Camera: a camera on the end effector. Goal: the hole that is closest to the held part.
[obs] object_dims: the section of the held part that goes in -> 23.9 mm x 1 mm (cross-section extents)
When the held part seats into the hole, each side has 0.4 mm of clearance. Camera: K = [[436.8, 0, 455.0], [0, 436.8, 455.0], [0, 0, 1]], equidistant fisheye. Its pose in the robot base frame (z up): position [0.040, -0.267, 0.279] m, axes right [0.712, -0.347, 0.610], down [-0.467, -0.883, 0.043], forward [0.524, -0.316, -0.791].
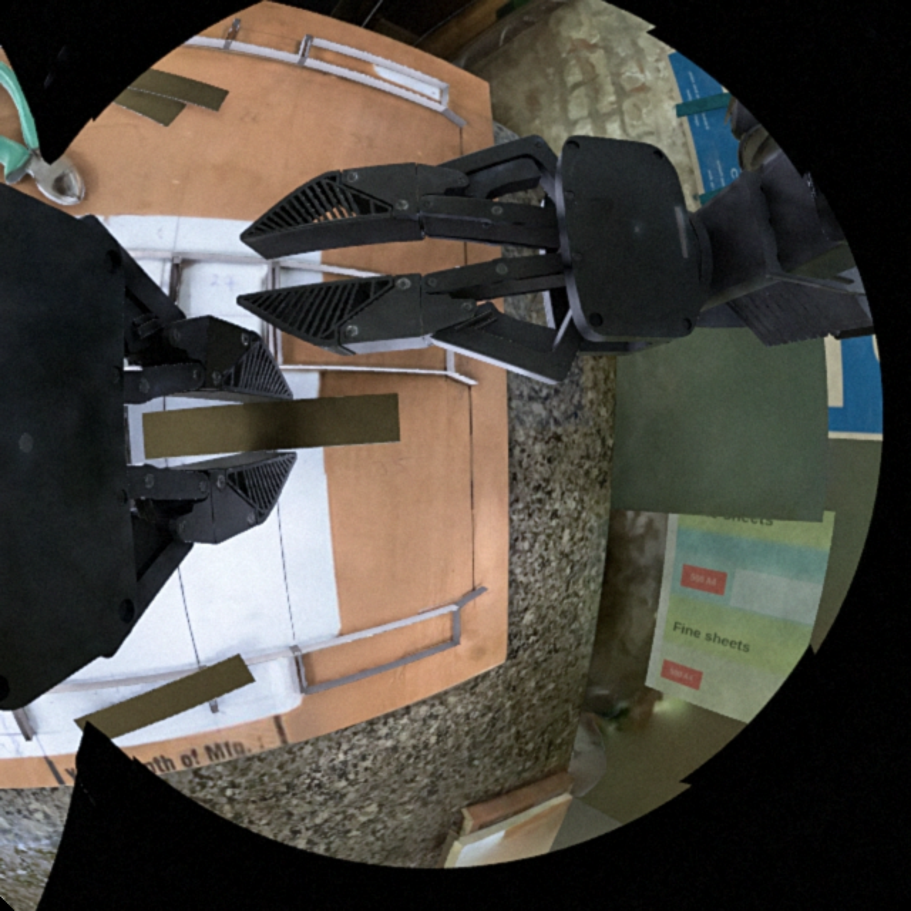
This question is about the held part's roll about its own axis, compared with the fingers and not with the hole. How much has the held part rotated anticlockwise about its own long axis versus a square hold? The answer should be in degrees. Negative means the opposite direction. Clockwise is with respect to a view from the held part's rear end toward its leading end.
0.0
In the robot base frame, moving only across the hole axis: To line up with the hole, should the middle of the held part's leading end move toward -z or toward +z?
+z
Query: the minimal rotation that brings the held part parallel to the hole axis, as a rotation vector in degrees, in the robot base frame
[1, 1, 0]
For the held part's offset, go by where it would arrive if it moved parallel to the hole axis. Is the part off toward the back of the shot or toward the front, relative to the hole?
Toward the back
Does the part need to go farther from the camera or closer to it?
Closer to the camera, by 6.0 mm.
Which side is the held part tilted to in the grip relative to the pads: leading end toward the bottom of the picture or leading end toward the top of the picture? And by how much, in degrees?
1.8° down
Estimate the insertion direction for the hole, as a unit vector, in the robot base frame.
[-0.84, 0.35, -0.40]
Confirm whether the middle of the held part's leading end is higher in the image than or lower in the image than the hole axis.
Higher
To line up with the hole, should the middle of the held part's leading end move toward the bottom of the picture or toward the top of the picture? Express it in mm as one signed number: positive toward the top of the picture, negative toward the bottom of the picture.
-2.0
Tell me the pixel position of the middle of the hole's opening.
(127, 442)
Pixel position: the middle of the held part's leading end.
(143, 436)
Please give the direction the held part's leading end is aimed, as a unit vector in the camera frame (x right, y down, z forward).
[-0.98, 0.07, -0.21]
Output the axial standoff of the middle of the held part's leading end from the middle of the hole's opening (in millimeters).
7.0
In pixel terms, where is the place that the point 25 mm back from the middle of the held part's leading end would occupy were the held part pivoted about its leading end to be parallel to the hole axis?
(185, 432)
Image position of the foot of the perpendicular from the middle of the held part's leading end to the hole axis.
(138, 441)
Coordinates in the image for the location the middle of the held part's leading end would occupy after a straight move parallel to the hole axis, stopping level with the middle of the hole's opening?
(132, 437)
